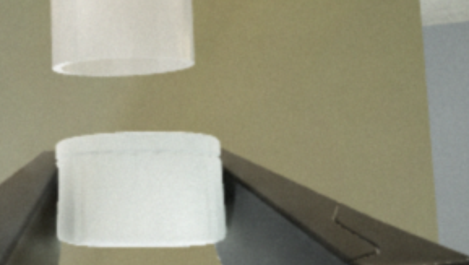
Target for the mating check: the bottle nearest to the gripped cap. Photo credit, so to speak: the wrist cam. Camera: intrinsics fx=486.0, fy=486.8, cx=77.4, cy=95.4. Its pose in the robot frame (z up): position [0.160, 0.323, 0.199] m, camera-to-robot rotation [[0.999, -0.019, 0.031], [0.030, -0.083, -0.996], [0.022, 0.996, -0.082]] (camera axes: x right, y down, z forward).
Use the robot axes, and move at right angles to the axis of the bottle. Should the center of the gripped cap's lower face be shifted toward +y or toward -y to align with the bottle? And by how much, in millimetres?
13.7 mm +y
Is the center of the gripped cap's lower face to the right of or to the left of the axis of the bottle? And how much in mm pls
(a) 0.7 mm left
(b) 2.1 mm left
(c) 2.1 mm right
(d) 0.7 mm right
c
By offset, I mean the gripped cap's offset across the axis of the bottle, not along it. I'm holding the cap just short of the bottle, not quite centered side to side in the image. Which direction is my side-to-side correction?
Leftward.
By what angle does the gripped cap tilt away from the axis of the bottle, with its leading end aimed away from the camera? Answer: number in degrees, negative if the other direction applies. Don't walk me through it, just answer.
8
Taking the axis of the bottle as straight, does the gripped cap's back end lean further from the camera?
No
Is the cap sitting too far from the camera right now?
Yes
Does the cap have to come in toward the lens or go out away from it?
in
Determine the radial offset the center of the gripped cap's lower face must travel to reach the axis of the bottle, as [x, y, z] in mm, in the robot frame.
[-4.1, 13.7, 0.0]
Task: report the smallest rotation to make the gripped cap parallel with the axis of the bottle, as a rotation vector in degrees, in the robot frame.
[7, 1, 0]
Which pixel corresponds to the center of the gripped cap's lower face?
(136, 142)
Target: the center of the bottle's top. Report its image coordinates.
(122, 67)
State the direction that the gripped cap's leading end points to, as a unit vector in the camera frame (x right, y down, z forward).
[-0.01, -0.98, 0.21]
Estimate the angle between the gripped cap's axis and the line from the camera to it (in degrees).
83
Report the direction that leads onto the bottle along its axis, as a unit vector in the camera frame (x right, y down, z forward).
[-0.02, -1.00, 0.08]
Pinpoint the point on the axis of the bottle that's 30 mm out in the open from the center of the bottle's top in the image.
(127, 241)
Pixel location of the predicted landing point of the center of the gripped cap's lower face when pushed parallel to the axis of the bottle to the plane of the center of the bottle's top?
(134, 76)
